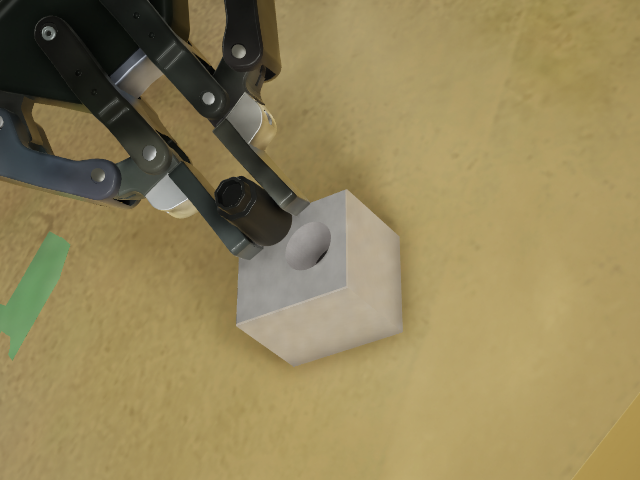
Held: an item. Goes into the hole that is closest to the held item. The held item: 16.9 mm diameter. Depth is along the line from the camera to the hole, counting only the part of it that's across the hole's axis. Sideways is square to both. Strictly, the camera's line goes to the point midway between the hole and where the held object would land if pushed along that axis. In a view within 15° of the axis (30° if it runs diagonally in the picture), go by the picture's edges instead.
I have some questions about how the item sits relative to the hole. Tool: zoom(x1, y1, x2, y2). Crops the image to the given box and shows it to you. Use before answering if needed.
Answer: zoom(150, 140, 350, 340)
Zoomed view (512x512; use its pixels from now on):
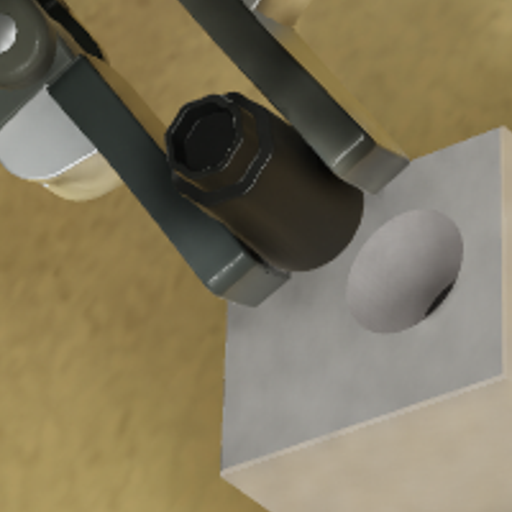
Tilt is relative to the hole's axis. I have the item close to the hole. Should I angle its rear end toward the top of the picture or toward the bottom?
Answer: Top
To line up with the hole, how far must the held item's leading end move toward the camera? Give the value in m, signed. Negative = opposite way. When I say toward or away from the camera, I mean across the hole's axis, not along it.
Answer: 0.0001
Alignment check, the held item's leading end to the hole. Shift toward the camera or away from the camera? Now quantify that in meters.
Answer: 0.0001 m toward
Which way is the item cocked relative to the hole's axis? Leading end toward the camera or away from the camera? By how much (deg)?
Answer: 13.7° away
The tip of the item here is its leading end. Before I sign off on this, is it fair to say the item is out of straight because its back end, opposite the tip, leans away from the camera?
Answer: No
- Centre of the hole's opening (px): (404, 271)
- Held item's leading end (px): (308, 212)
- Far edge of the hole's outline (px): (367, 240)
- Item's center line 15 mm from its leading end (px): (255, 174)
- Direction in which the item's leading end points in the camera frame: [0.43, 0.32, 0.84]
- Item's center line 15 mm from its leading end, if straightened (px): (241, 158)
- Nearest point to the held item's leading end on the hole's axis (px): (318, 200)
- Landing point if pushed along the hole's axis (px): (394, 282)
